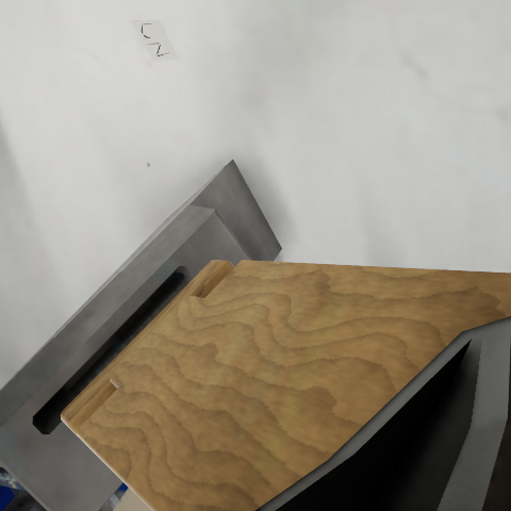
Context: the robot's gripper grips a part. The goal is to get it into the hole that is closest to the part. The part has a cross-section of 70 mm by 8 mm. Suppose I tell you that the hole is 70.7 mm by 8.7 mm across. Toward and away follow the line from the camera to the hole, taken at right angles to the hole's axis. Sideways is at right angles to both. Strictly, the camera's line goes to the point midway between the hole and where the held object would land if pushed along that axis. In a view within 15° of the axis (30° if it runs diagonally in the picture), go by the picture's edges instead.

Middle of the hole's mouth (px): [118, 345]
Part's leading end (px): [147, 339]
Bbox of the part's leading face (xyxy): [56, 256, 227, 432]
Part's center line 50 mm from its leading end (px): [199, 359]
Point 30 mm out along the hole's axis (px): [157, 366]
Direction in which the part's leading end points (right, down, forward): [-0.46, 0.15, 0.88]
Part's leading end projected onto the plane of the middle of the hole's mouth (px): [128, 331]
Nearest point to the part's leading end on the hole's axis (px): [136, 355]
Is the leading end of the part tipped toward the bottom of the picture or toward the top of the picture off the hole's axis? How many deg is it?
Down, 1.4°
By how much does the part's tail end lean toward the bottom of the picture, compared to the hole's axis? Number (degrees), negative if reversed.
-1.4
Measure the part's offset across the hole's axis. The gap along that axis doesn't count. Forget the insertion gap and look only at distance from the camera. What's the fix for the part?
Move it toward the camera.
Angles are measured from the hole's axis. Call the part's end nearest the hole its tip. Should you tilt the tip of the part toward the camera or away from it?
toward
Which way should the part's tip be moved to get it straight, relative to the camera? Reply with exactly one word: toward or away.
toward
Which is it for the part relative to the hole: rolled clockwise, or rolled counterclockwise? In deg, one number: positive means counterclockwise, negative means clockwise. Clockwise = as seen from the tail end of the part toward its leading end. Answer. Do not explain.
-0.3
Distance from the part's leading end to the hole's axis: 5.9 mm
